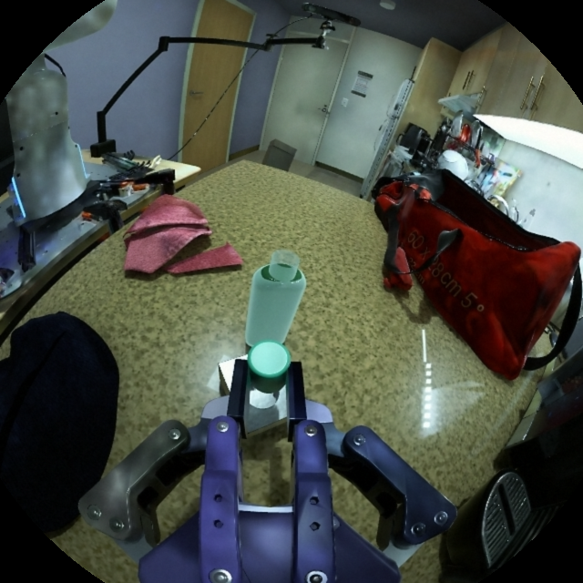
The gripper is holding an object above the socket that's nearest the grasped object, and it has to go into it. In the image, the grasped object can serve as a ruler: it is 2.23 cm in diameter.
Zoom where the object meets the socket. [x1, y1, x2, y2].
[220, 330, 320, 430]
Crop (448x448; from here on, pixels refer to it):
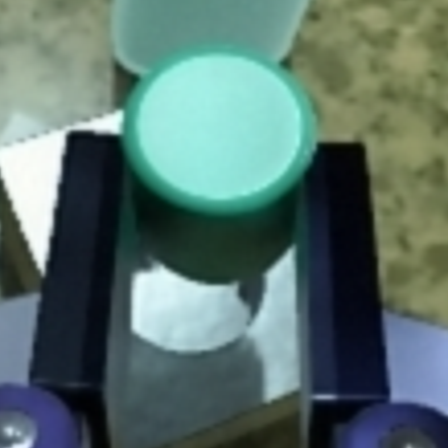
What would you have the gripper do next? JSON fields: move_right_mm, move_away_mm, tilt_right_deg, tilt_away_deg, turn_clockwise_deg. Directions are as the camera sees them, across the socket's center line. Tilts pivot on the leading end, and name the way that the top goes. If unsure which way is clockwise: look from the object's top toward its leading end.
{"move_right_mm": -0.6, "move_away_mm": 1.5, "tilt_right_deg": 8, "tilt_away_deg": 2, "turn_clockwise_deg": 0}
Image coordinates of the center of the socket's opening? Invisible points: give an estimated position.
(186, 276)
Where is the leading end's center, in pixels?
(217, 208)
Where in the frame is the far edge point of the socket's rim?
(213, 209)
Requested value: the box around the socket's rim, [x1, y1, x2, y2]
[106, 204, 266, 351]
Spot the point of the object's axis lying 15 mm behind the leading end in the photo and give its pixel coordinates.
(217, 162)
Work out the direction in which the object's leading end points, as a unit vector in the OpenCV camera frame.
[-0.08, 0.68, 0.73]
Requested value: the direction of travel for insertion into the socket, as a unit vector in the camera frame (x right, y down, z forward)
[-0.22, 0.66, 0.71]
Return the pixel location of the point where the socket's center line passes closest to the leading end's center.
(217, 197)
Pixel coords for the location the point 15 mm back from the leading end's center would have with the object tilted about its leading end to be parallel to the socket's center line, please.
(235, 163)
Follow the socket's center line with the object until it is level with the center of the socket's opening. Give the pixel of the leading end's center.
(186, 285)
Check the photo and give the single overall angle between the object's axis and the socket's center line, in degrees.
8 degrees
